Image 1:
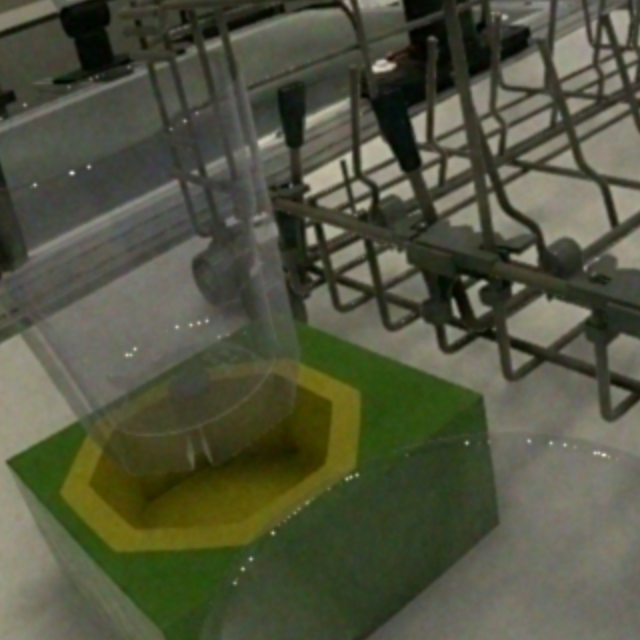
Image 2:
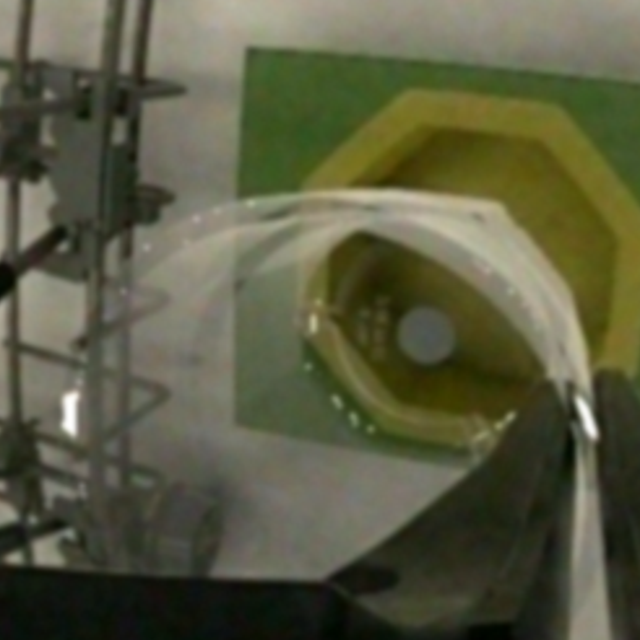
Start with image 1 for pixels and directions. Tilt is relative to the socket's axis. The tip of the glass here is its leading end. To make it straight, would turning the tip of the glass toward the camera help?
Yes

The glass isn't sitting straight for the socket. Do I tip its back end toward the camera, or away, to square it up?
Away

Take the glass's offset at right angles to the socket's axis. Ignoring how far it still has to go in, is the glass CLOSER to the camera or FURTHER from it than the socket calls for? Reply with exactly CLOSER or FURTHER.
FURTHER

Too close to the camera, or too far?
Too far.

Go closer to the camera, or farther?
Closer.

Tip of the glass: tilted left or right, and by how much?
Right by 4°

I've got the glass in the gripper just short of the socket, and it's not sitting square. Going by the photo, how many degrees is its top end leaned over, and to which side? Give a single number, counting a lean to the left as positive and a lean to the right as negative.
4°
